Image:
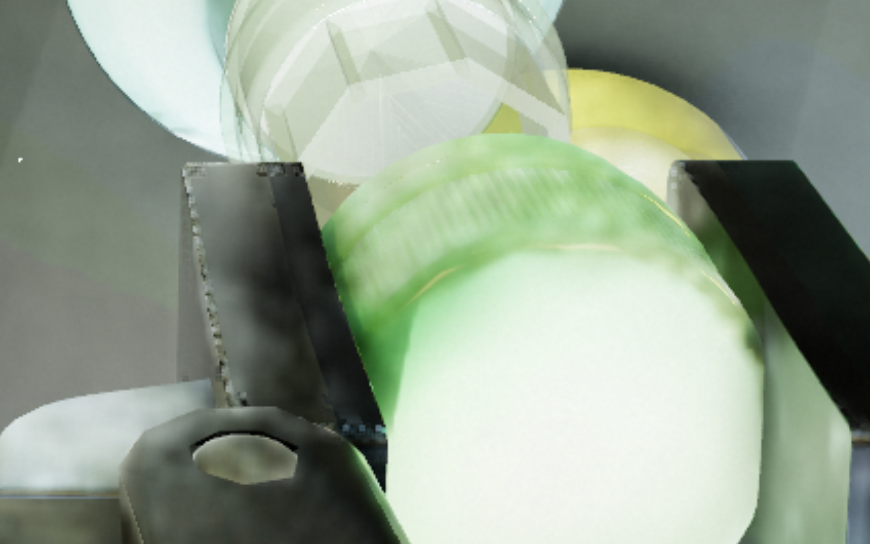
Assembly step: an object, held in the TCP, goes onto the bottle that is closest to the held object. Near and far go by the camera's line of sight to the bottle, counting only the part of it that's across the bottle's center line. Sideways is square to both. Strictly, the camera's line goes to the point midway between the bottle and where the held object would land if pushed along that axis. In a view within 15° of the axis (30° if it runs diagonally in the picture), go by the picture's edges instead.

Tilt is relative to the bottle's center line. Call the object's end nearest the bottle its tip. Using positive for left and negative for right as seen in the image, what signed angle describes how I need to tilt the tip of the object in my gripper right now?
-2°

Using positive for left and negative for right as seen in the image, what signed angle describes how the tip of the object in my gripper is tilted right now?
2°

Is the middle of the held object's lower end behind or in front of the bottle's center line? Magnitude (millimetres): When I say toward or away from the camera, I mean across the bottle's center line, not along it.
In front, 0.1 mm

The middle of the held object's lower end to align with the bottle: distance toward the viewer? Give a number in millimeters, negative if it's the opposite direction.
-0.1

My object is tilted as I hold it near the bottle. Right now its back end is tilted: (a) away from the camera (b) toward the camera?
b

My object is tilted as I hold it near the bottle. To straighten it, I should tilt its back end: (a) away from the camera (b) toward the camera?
a
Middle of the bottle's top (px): [435, 201]
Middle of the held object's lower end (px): [492, 329]
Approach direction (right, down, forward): [-0.02, -0.33, 0.94]
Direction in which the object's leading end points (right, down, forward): [-0.03, -0.27, 0.96]
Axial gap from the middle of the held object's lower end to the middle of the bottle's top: 20.7 mm
